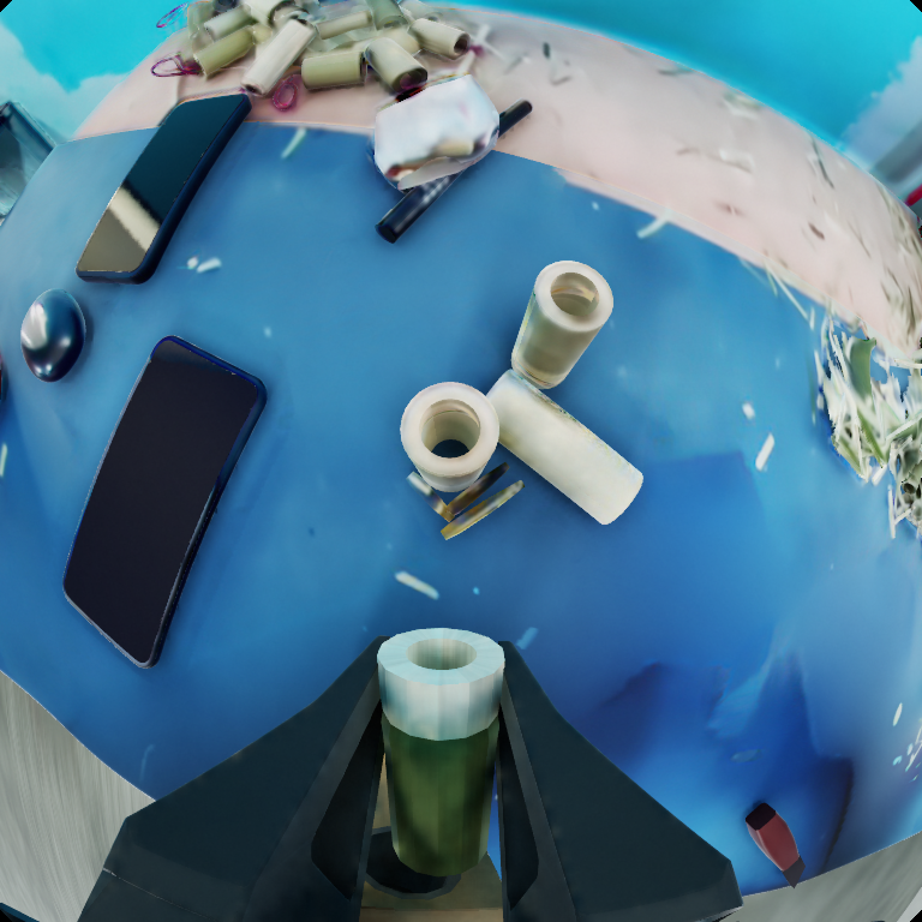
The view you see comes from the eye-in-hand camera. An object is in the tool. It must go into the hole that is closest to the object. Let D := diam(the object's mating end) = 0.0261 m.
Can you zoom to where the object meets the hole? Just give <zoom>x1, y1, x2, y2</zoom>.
<zoom>260, 552, 630, 922</zoom>
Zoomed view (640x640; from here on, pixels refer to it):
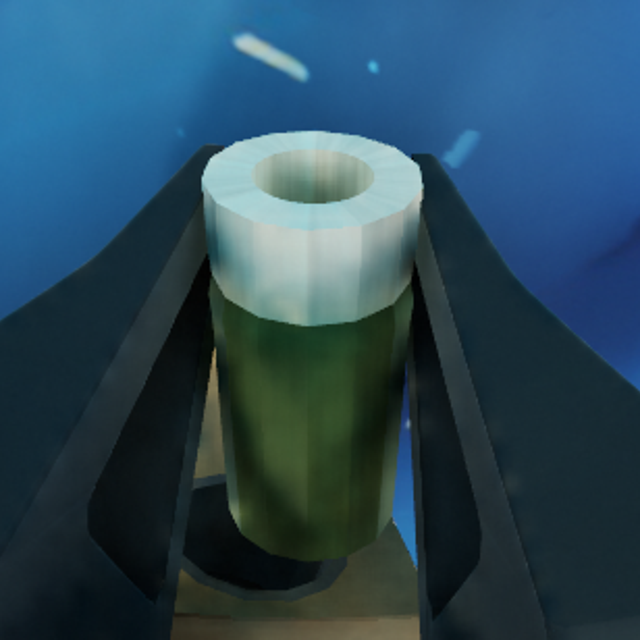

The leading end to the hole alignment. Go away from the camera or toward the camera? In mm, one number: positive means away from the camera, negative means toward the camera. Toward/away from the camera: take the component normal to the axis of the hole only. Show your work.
Leading end at (311, 502), hole at (252, 533)
Gap along the axis ≈ 10.4 mm
Pushed straight in, it lands at (296, 541)
Its miss has a component of 5.5 px away from the camera
Scale that way ≈ 3.72 px/mm
Offset = 5.5 / 3.72 = 1.5 mm
Answer: -1.5

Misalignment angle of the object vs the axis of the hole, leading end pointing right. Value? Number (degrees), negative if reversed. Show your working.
Leading end at (311, 502)
50 mm back along its center line: (310, 267)
If it were straight, that would be at (397, 248)
The difference has a component of 76.5 px left
At about 7.47 px/mm, that's 76.5 / 7.47 = 10.2 mm
Its rear end leans asin(10.2 / 50) = 12° that way, so its leading end points right
Answer: +12

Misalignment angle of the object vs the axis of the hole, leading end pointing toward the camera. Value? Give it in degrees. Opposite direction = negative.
-12

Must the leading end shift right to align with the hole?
No

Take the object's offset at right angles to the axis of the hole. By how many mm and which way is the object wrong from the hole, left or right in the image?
7.2 mm right
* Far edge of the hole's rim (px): (270, 488)
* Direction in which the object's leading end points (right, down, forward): [-0.02, 1.00, 0.04]
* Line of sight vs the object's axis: 39°
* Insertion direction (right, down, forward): [-0.25, 0.96, -0.13]
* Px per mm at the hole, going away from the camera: 3.8
